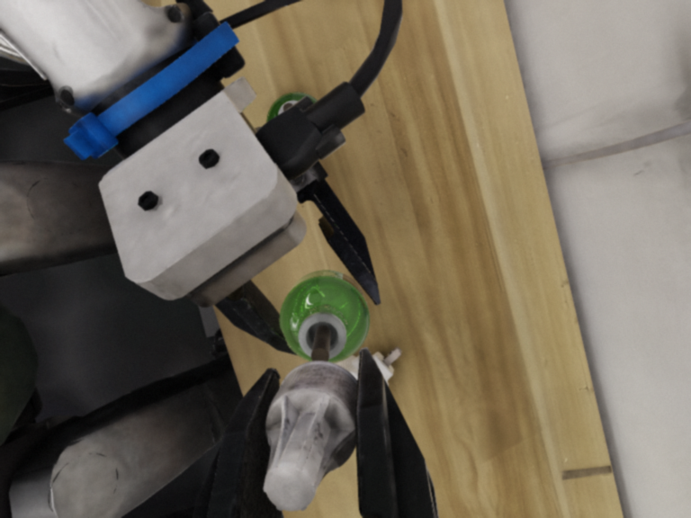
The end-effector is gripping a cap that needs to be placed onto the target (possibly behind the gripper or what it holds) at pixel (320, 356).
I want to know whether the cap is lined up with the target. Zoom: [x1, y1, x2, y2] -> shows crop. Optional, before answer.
[220, 320, 380, 480]
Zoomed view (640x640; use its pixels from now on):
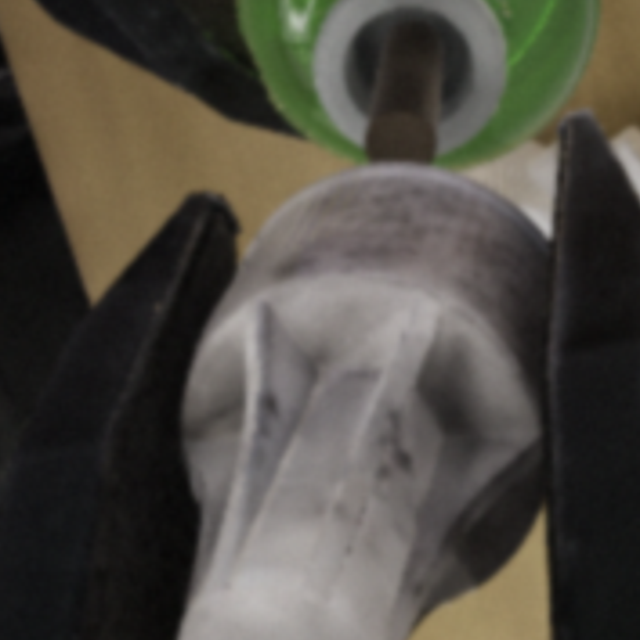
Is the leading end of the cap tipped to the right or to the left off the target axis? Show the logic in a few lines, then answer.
Leading end at (406, 329)
30 mm back along its center line: (318, 562)
If it were straight, that would be at (388, 550)
The difference has a component of 68.9 px to the left
At about 16.2 px/mm, that's 68.9 / 16.2 = 4.3 mm
Its rear end leans asin(4.3 / 30) = 8° that way, so its leading end points to the right
=> right
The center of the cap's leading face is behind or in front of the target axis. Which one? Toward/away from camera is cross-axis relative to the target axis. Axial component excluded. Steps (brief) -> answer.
Leading end at (406, 329), target at (400, 145)
Gap along the axis ≈ 29.2 mm
Pushed straight on, it lands at (417, 190)
Its miss has a component of 43.0 px away from the viewer
Scale that way ≈ 10.01 px/mm
Offset = 43.0 / 10.01 = 4.3 mm
=> behind
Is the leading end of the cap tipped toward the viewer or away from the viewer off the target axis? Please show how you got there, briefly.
If it were straight, the cap would be seen about 26° from end-on
It's seen about 29° from end-on
Its rear end leans 29 - 26 = 3° away from the viewer, so its leading end points toward the viewer
=> toward
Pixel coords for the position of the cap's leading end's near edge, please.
(421, 162)
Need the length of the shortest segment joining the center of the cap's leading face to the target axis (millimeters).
4.7
